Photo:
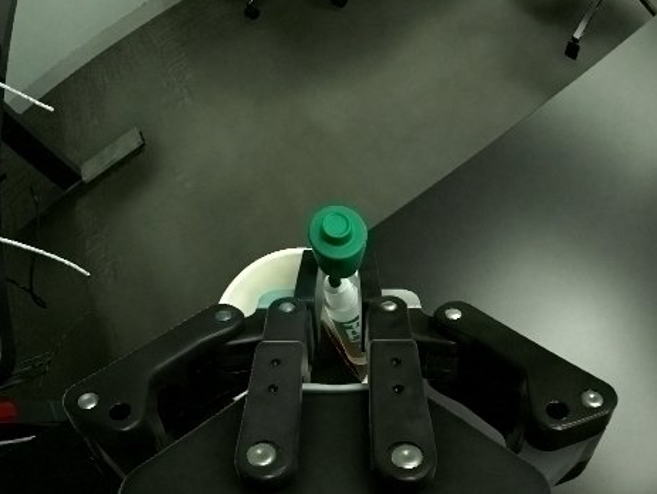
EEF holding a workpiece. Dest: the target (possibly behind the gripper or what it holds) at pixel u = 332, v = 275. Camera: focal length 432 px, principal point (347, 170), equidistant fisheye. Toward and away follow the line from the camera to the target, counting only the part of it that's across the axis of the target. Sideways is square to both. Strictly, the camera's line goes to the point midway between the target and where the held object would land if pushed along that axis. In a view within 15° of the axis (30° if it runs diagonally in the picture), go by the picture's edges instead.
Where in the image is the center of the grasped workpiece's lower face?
(338, 257)
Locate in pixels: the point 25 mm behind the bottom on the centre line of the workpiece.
(336, 227)
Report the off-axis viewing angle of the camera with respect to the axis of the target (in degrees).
23°
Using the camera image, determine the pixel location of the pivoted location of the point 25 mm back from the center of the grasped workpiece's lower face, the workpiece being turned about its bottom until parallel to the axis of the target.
(322, 228)
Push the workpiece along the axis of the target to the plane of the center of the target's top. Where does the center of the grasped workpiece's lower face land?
(351, 281)
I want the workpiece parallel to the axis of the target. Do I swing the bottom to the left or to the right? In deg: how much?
Right, 9°
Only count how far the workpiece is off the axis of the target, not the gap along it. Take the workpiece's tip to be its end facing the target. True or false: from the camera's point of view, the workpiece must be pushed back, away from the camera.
True
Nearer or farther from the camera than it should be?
nearer
